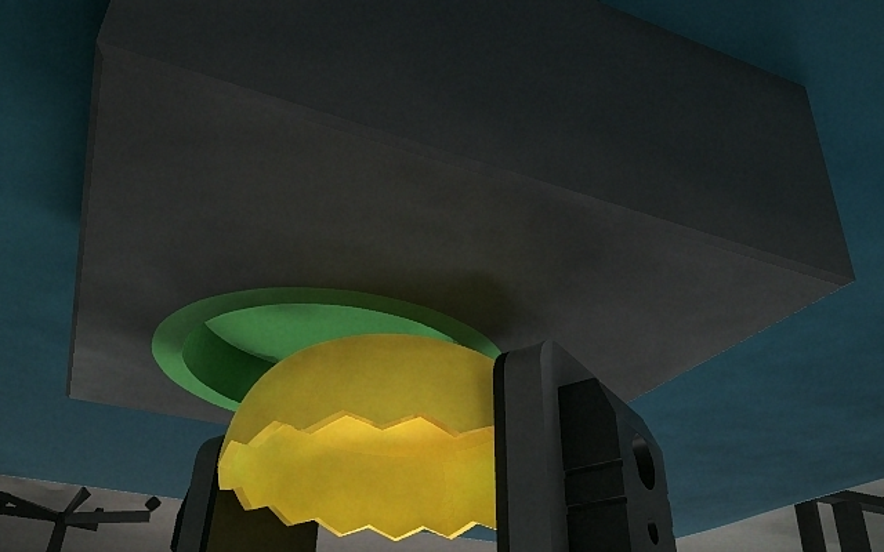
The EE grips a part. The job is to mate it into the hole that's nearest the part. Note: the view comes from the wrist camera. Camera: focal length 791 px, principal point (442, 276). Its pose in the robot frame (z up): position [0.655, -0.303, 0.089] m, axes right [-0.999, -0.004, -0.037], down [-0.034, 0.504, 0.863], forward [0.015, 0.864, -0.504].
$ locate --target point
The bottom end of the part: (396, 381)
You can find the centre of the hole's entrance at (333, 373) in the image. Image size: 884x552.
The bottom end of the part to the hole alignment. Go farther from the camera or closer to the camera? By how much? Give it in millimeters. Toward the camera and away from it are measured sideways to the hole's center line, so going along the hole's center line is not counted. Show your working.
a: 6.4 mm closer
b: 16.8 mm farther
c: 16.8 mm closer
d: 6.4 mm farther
Leading end at (396, 381), hole at (333, 373)
Gap along the axis ≈ 7.4 mm
Pushed straight in, it lands at (399, 337)
Its miss has a component of 41.5 px closer to the camera
Scale that way ≈ 2.47 px/mm
Offset = 41.5 / 2.47 = 16.8 mm
Final answer: b
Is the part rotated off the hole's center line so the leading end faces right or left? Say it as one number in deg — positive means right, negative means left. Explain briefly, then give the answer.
Leading end at (396, 381)
10 mm back along its center line: (392, 442)
If it were straight, that would be at (391, 444)
The difference has a component of 0.7 px right
At about 6.84 px/mm, that's 0.7 / 6.84 = 0.1 mm
Its tail end leans asin(0.1 / 10) = 1° that way, so its leading end points left
Final answer: -1
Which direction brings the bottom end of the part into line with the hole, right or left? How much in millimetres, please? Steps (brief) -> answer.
Leading end at (396, 381), hole at (333, 373)
Gap along the axis ≈ 7.4 mm
Pushed straight in, it lands at (399, 337)
Its miss has a component of 61.5 px right
Scale that way ≈ 6.04 px/mm
Offset = 61.5 / 6.04 = 10.2 mm
Final answer: Left, 10.2 mm
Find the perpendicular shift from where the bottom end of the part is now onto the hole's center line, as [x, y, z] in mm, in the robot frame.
[12.1, 15.5, 0.0]
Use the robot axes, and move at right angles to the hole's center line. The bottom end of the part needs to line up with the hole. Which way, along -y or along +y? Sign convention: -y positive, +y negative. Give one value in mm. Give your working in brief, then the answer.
Move right ≈ -10.2 mm, along [-0.99, 0.12, 0.00]
Move farther from the camera ≈ 16.8 mm, along [0.12, 0.99, 0.00]
y: -10.2 × 0.12 + 16.8 × 0.99 = 15.4 mm
Final answer: -15.4
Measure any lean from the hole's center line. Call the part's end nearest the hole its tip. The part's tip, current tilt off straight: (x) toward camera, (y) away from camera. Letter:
y
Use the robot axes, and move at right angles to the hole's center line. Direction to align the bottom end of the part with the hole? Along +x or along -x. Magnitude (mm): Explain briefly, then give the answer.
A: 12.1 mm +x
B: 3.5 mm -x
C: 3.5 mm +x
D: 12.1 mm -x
Move right ≈ -10.2 mm, along [-0.99, 0.12, 0.00]
Move farther from the camera ≈ 16.8 mm, along [0.12, 0.99, 0.00]
x: -10.2 × -0.99 + 16.8 × 0.12 = 12.1 mm
Final answer: A
